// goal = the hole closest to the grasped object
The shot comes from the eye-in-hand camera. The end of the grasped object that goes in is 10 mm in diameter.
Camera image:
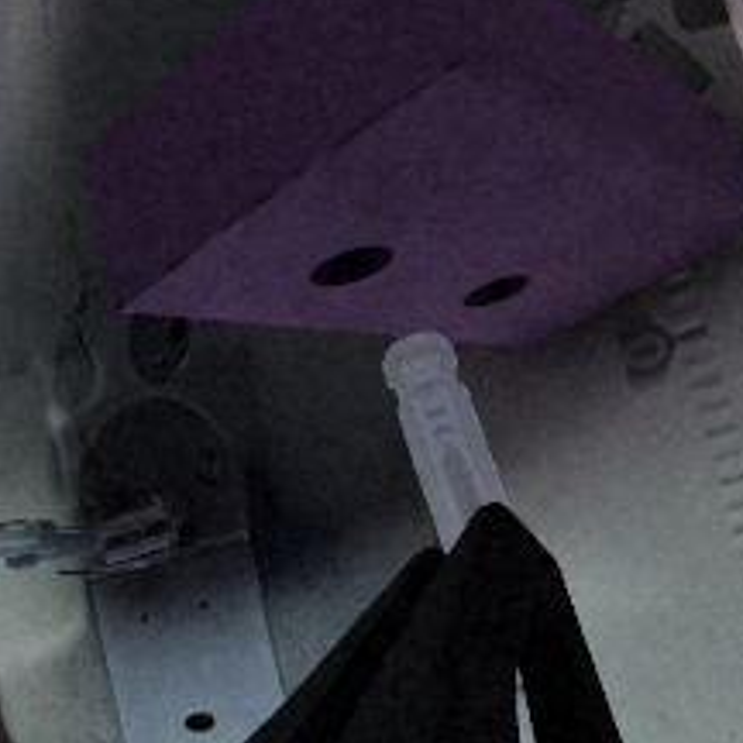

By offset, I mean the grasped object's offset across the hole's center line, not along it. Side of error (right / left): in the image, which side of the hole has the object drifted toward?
Right
